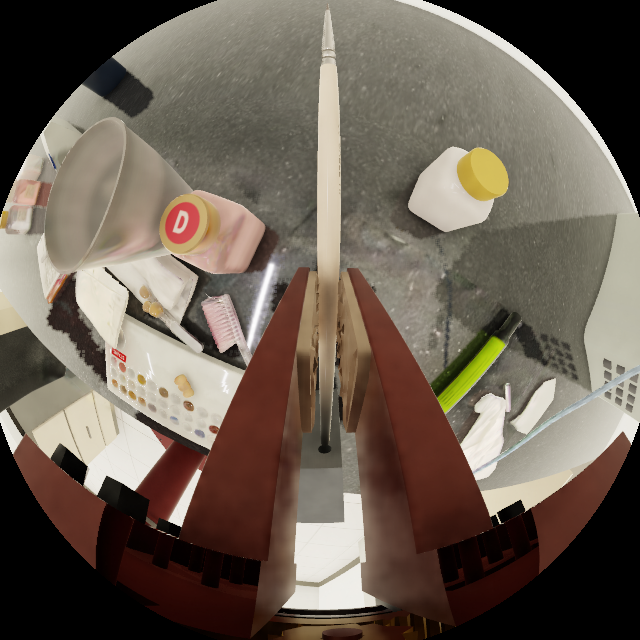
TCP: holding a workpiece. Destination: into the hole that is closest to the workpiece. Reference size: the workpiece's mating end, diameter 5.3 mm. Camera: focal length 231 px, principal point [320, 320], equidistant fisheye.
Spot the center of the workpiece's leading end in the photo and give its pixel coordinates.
[324, 444]
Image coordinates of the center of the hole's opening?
[324, 448]
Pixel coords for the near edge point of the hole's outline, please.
[325, 453]
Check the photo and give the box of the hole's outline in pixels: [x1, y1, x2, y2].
[318, 444, 331, 453]
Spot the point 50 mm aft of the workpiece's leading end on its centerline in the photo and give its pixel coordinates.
[326, 363]
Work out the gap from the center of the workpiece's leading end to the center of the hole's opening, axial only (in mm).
4.7 mm
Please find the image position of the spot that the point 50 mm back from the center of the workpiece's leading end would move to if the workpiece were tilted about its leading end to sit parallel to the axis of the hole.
[315, 349]
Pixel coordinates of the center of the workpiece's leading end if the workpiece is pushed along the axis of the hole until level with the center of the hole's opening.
[325, 450]
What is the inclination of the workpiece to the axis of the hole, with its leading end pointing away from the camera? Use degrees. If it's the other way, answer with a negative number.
14
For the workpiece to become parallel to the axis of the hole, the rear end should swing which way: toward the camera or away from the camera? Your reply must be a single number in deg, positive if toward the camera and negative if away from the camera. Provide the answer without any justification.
-14
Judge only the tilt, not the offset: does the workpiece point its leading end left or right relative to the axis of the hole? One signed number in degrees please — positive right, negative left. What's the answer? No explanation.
-4
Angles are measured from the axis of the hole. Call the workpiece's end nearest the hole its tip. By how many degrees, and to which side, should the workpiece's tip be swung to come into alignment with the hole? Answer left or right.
4 degrees, right
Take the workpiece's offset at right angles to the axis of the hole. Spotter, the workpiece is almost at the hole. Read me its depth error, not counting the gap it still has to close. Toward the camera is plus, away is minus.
+1.4 mm
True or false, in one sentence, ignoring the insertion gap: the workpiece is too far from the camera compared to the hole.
False, it is not too far from the camera.
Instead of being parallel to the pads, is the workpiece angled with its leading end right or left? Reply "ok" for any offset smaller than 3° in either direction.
ok
